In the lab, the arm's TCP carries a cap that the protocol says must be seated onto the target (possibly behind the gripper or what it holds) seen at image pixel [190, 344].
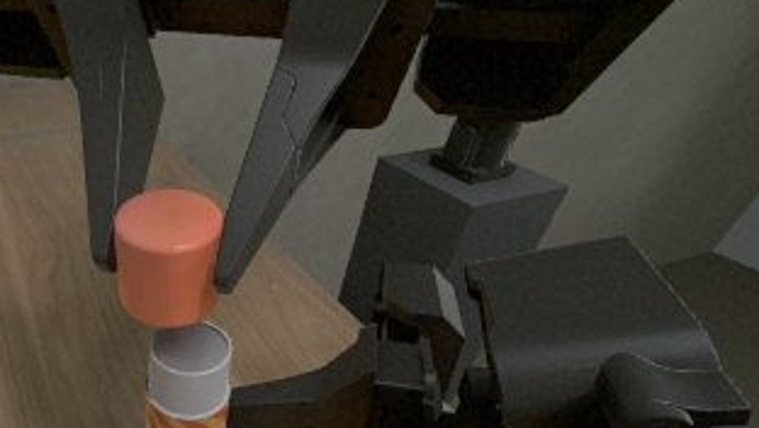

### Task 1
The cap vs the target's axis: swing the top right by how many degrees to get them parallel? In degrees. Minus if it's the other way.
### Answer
1
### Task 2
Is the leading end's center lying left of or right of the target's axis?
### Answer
left
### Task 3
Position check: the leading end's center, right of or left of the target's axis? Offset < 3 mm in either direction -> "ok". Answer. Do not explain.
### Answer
left
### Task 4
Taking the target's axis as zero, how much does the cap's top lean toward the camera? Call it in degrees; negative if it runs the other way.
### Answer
6
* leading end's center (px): (169, 291)
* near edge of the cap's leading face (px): (167, 327)
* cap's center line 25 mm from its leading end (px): (168, 215)
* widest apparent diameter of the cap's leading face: 99 px
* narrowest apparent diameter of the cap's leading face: 66 px
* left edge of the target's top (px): (148, 342)
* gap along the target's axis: 17.6 mm
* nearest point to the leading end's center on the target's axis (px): (192, 296)
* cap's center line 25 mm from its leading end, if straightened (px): (171, 210)
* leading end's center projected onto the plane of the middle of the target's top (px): (168, 339)
